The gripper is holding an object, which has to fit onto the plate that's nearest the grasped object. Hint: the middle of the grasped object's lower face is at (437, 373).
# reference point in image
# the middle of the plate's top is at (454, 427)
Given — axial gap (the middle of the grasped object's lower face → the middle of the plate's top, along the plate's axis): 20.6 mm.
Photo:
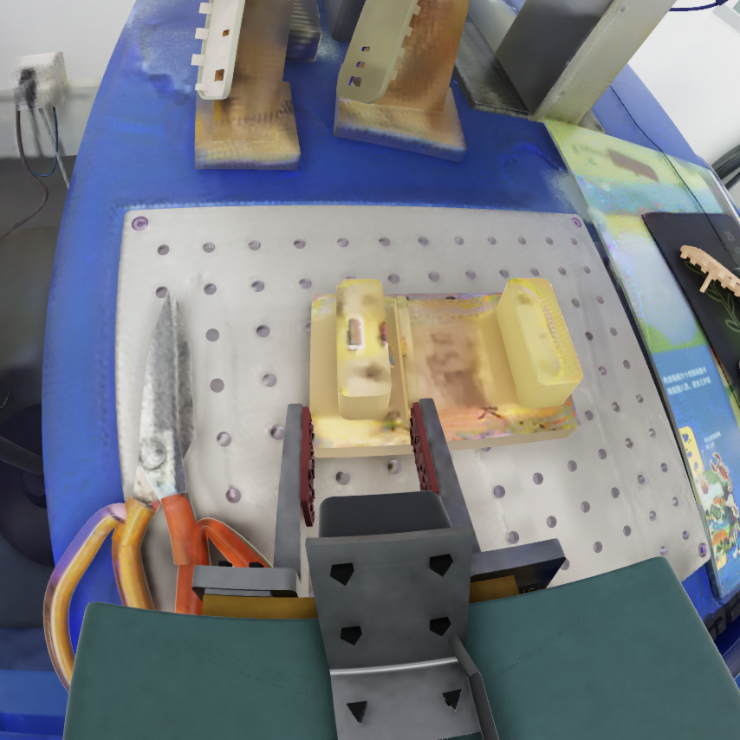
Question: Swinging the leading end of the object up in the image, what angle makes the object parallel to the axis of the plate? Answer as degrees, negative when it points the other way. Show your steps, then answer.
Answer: Leading end at (437, 373)
30 mm back along its center line: (449, 335)
If it were straight, that would be at (465, 347)
The difference has a component of 10.8 px up in the image
At about 2.3 px/mm, that's 10.8 / 2.3 = 4.7 mm
Its tail end leans asin(4.7 / 30) = 9° that way, so its leading end points down in the image
So: 9

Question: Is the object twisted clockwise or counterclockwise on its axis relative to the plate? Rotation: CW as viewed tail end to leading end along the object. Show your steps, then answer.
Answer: Across its leading end, its midline runs from (311, 377) to (549, 367)
Matched to the plate, that would run from (314, 398) to (542, 349)
So it's rolled about 11° clockwise
So: clockwise

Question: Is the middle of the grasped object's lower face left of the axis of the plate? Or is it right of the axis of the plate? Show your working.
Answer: Leading end at (437, 373), plate at (454, 427)
Gap along the axis ≈ 20.6 mm
Pushed straight on, it lands at (421, 388)
Its miss has a component of 33.8 px left
Scale that way ≈ 1.94 px/mm
Offset = 33.8 / 1.94 = 17.4 mm
So: left

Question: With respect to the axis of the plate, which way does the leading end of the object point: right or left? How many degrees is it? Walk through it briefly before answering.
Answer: Leading end at (437, 373)
30 mm back along its center line: (449, 335)
If it were straight, that would be at (465, 347)
The difference has a component of 15.5 px left
At about 2.36 px/mm, that's 15.5 / 2.36 = 6.6 mm
Its tail end leans asin(6.6 / 30) = 13° that way, so its leading end points right
So: 13° right

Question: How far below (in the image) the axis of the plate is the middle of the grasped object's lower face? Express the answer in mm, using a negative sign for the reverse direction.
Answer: -18.1

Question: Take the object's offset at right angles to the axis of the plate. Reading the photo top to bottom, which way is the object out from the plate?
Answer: Toward the top
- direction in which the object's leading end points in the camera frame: [-0.16, 0.64, 0.75]
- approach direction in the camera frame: [-0.38, 0.48, 0.79]
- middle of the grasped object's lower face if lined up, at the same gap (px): (473, 416)
